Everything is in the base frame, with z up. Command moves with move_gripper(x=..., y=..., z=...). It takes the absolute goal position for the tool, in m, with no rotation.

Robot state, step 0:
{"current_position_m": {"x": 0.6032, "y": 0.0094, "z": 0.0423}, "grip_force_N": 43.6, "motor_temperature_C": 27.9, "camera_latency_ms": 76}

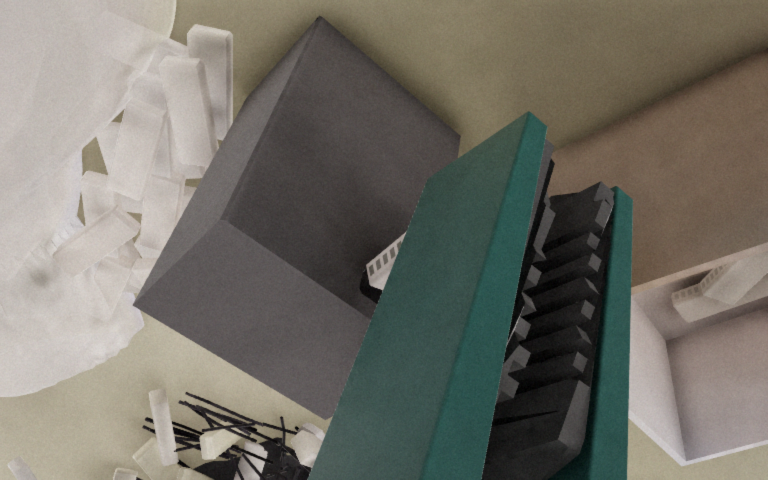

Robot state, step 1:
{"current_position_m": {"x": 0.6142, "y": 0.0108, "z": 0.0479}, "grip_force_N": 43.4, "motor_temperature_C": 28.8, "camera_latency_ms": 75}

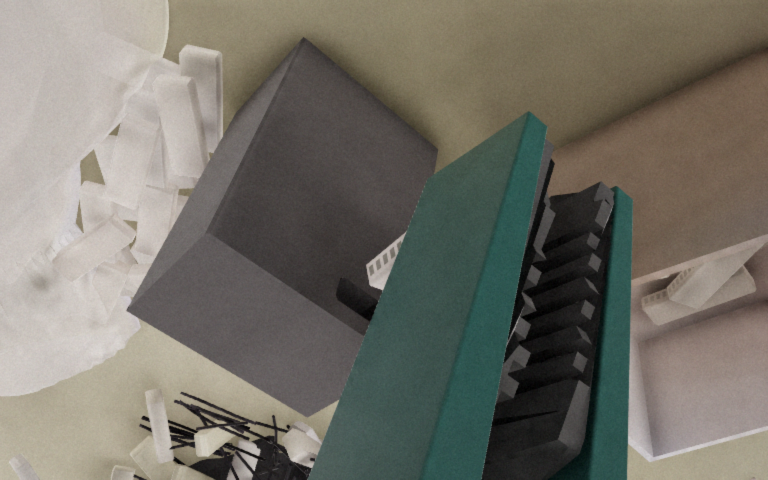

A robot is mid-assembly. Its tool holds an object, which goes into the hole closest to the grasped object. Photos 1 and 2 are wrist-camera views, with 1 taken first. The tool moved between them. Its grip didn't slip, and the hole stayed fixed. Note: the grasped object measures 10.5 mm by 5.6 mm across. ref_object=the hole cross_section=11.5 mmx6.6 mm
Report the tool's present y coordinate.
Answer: 0.0108

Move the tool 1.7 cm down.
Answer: move_gripper(x=0.6142, y=0.0108, z=0.0309)

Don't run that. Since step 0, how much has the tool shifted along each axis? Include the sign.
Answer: {"x": 0.0110, "y": 0.0014, "z": 0.0056}
